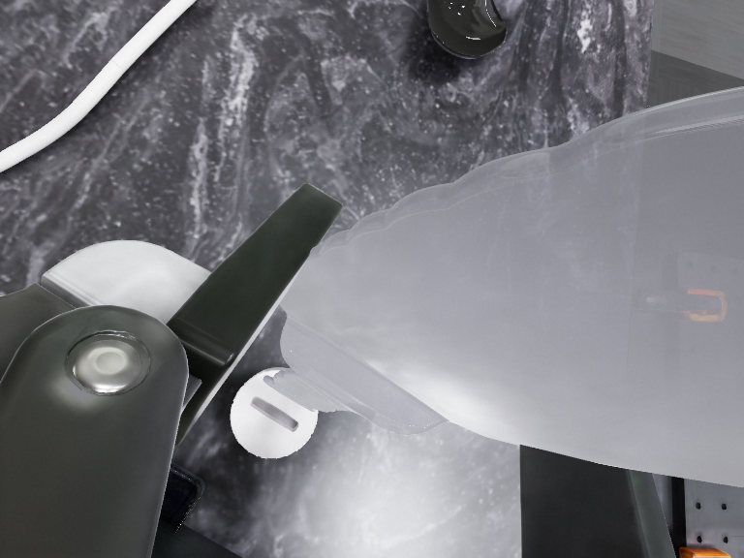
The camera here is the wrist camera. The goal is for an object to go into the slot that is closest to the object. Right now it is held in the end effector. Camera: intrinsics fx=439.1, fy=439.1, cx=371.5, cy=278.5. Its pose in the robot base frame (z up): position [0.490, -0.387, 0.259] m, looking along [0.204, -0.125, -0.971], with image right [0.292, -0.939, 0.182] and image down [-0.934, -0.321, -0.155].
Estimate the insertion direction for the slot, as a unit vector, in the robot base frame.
[0.00, 0.00, -1.00]
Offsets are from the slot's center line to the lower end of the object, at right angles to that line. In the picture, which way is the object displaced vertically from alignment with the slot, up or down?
Up
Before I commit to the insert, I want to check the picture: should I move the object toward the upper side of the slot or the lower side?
Move it toward the lower side in the picture.
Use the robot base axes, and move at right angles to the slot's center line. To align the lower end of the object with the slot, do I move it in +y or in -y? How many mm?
+y, 1 mm
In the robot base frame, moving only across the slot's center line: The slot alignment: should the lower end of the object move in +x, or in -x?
-x
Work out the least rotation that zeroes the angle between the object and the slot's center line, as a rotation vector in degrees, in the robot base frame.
[-7, -9, 0]
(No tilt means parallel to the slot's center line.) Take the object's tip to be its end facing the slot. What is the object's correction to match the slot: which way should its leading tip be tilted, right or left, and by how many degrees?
Right, 9 degrees
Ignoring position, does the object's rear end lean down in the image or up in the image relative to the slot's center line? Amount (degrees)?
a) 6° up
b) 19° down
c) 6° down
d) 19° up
a
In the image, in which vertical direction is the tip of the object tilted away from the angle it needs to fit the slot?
Down
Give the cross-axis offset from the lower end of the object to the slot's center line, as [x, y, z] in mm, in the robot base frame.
[-10.8, 1.4, 0.0]
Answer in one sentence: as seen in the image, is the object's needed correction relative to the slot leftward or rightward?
Its needed correction is leftward.
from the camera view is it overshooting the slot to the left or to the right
to the right
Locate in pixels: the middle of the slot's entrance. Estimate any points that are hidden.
(274, 413)
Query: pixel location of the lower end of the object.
(284, 392)
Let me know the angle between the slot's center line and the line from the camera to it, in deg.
8°
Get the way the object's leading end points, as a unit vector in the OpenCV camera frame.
[-0.34, 0.26, 0.91]
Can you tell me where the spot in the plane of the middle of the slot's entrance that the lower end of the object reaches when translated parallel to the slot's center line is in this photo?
(285, 392)
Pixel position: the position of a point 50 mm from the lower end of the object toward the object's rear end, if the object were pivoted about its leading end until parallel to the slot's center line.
(283, 405)
